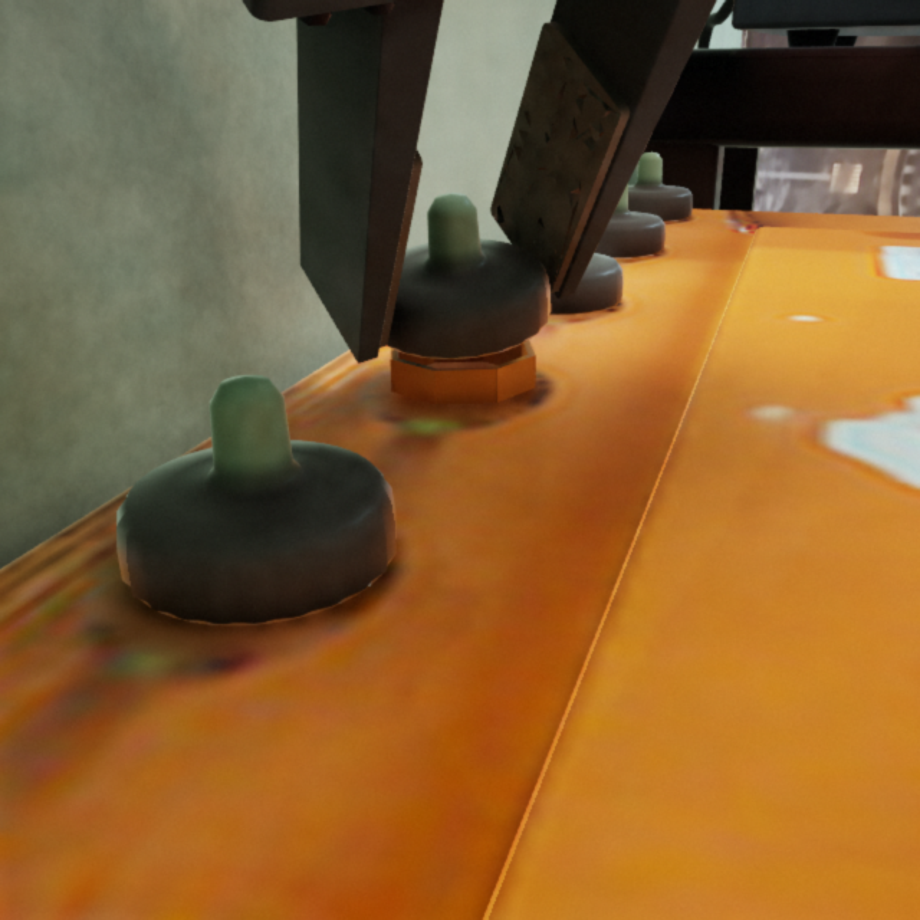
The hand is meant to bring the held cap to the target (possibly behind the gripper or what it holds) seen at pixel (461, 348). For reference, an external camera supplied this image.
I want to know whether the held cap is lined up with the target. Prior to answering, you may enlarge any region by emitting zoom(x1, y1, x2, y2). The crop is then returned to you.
zoom(290, 160, 580, 450)
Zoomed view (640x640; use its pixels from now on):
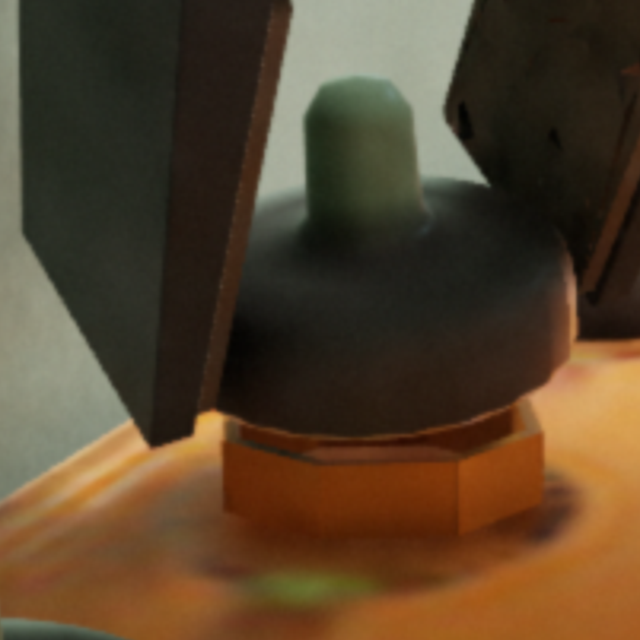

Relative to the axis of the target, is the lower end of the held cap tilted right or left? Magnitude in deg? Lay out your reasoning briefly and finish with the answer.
Lower end at [375, 351]
20 mm back along its center line: [359, 135]
If it were straight, that would be at [372, 124]
The difference has a component of 12.7 px left
At about 11.77 px/mm, that's 12.7 / 11.77 = 1.1 mm
Its back end leans asin(1.1 / 20) = 3° that way, so its lower end points right
Answer: 3 deg right

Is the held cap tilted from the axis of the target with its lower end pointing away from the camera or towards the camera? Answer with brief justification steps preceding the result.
If it were straight, the held cap would be seen about 76° from end-on
It's seen about 65° from end-on
Its back end leans 76 - 65 = 11° towards the camera, so its lower end points away from the camera
Answer: away

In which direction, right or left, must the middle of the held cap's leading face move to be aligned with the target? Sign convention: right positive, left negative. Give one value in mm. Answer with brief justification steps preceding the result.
Lower end at [375, 351], target at [379, 417]
Gap along the axis ≈ 6.1 mm
Pushed straight on, it lands at [376, 416]
Its miss has a component of 3.3 px left
Scale that way ≈ 11.06 px/mm
Offset = 3.3 / 11.06 = 0.3 mm
Answer: 0.3
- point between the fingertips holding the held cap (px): [334, 256]
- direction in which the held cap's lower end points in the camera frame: [0.07, 0.83, 0.55]
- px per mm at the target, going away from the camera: 3.1
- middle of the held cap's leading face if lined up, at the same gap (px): [378, 351]
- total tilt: 11 deg
